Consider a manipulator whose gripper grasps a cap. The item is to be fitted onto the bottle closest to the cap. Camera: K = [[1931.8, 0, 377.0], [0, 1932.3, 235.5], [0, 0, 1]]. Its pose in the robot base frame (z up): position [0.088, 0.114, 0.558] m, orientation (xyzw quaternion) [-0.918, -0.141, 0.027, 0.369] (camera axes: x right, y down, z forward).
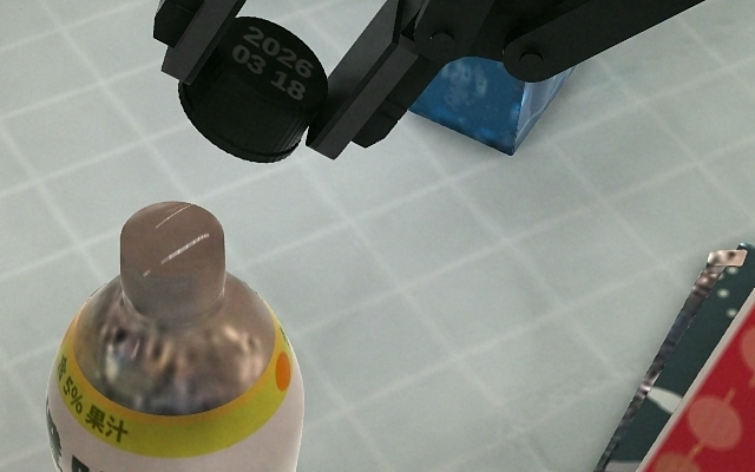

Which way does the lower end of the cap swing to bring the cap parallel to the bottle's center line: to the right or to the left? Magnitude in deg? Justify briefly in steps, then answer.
Lower end at (238, 111)
10 mm back along its center line: (259, 81)
If it were straight, that would be at (238, 77)
The difference has a component of 20.9 px to the right
At about 4.54 px/mm, that's 20.9 / 4.54 = 4.6 mm
Its upper end leans asin(4.6 / 10) = 27° that way, so its lower end points to the left
Answer: Right, 27°
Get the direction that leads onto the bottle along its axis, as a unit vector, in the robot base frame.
[0.00, 0.00, -1.00]
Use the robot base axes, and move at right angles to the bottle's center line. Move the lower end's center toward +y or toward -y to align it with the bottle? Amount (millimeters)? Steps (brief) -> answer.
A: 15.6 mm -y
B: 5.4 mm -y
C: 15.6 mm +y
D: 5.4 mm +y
Move to the right ≈ -15.7 mm, along [0.94, 0.35, 0.00]
Move away from the viewer ≈ 0.1 mm, along [-0.35, 0.94, 0.00]
y: -15.7 × 0.35 + 0.1 × 0.94 = -5.4 mm
Answer: B
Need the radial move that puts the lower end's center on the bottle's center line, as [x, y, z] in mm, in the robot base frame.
[-14.7, -5.4, 0.0]
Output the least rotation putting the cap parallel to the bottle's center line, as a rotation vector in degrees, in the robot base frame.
[9, -26, 0]
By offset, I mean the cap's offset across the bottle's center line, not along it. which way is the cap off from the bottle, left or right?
right
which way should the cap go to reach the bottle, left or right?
left
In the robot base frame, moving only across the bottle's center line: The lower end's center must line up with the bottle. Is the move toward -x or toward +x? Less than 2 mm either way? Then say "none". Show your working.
Move to the right ≈ -15.7 mm, along [0.94, 0.35, 0.00]
Move away from the viewer ≈ 0.1 mm, along [-0.35, 0.94, 0.00]
x: -15.7 × 0.94 + 0.1 × -0.35 = -14.8 mm
Answer: -x
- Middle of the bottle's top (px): (172, 238)
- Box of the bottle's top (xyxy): [119, 200, 224, 276]
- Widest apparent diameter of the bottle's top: 105 px
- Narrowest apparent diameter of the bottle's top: 76 px
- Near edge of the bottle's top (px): (172, 277)
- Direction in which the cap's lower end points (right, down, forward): [-0.51, 0.61, 0.61]
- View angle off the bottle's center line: 43°
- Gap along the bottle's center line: 41.4 mm
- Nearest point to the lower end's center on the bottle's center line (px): (168, 111)
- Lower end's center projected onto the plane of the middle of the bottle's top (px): (238, 237)
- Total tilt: 27°
